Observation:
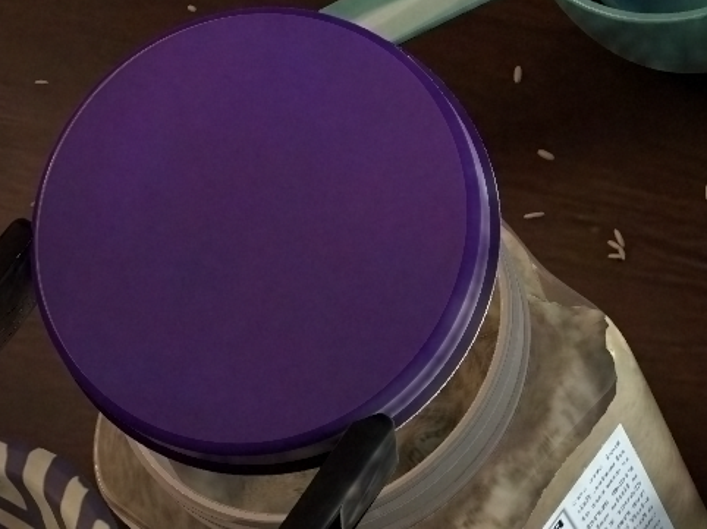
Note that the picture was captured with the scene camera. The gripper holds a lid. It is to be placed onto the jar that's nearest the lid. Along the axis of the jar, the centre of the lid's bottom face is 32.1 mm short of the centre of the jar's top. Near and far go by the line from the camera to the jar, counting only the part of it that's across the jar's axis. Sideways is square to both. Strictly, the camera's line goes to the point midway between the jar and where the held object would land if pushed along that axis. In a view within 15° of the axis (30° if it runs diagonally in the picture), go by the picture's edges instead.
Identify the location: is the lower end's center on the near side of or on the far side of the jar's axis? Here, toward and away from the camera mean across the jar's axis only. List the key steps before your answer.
Lower end at (269, 241), jar at (308, 326)
Gap along the axis ≈ 32.1 mm
Pushed straight on, it lands at (316, 308)
Its miss has a component of 10.2 px to the far side
Scale that way ≈ 4.06 px/mm
Offset = 10.2 / 4.06 = 2.5 mm
=> Far side

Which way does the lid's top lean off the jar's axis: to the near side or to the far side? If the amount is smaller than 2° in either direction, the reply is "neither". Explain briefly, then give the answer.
Lower end at (269, 241)
10 mm back along its center line: (256, 229)
If it were straight, that would be at (253, 218)
The difference has a component of 9.5 px to the near side
At about 4.23 px/mm, that's 9.5 / 4.23 = 2.2 mm
Its top leans asin(2.2 / 10) = 13° that way, so its lower end points to the far side
=> Near side

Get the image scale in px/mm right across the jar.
4.8

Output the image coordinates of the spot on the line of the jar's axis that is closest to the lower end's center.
(261, 259)

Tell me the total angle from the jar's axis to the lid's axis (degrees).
14
